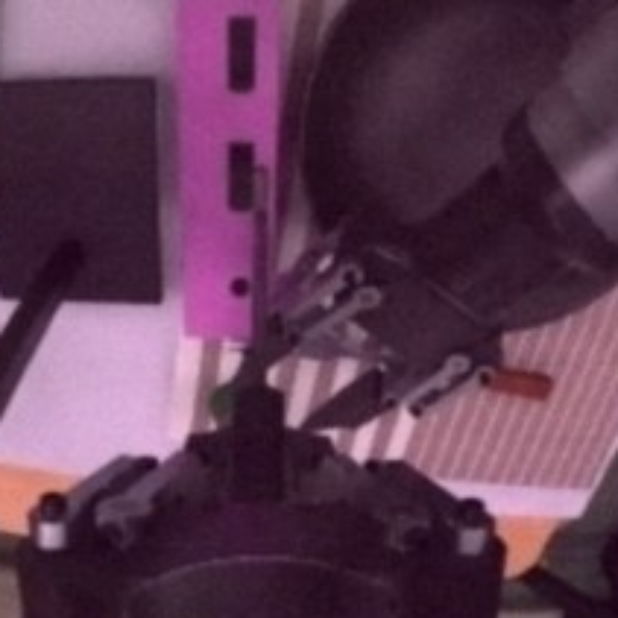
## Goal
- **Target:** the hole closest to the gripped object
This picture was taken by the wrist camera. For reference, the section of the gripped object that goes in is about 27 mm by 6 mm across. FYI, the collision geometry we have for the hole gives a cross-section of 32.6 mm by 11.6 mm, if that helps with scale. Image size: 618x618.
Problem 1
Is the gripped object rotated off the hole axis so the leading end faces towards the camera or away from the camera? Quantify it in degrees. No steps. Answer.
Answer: towards, 27 degrees

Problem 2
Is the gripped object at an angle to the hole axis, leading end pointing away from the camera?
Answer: no

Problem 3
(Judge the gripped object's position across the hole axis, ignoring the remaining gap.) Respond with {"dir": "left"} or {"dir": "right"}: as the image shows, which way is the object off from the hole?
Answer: {"dir": "right"}

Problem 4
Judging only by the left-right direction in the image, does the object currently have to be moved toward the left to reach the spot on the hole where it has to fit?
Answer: Yes

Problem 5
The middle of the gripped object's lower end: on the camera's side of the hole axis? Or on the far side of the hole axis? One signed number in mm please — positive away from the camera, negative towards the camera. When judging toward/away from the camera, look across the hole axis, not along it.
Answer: -2
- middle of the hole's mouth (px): [240, 177]
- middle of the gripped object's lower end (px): [261, 188]
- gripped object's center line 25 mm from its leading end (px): [260, 233]
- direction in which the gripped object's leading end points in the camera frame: [0.03, -0.80, 0.60]
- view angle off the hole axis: 18 degrees
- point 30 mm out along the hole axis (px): [239, 199]

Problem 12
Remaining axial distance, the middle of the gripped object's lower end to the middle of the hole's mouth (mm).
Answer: Unclear at this size: probably 0 to 27 mm. A closer look would help.
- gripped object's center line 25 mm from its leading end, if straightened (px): [261, 208]
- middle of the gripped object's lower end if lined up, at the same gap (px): [239, 192]
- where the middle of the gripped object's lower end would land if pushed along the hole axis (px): [261, 173]
